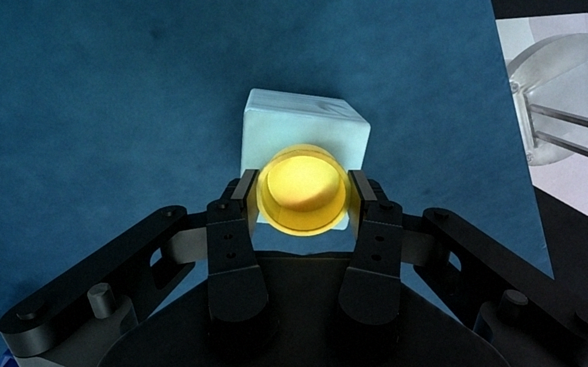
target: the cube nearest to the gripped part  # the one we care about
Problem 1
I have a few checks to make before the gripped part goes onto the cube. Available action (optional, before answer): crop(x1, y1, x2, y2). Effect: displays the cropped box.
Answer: crop(210, 50, 470, 310)
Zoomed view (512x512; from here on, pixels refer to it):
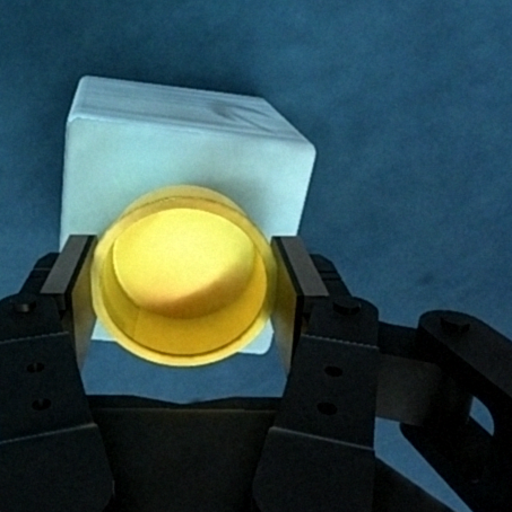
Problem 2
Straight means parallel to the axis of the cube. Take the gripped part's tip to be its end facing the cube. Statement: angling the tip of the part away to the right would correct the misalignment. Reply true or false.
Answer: false
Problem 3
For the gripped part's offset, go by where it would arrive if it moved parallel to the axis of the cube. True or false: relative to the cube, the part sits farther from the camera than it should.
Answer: False
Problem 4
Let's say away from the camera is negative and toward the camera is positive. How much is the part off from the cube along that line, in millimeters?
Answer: +3.3 mm
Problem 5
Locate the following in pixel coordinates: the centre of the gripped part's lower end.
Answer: [183, 256]
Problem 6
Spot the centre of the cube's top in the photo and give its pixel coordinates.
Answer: [179, 249]
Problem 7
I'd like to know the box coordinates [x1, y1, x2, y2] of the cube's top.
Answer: [54, 115, 320, 356]
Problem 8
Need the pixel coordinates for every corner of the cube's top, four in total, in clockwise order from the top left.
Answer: [68, 115], [320, 145], [267, 356], [54, 340]
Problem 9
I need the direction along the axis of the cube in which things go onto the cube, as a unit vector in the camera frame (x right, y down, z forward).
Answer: [-0.07, -0.43, 0.90]
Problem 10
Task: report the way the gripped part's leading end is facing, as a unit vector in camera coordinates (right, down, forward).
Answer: [0.03, -0.43, 0.90]
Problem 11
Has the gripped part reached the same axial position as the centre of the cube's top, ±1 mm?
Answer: No
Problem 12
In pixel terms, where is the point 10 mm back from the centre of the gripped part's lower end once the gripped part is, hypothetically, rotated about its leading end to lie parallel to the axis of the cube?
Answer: [186, 272]
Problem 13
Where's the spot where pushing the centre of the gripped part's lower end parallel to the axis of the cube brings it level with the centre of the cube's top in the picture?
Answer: [179, 238]
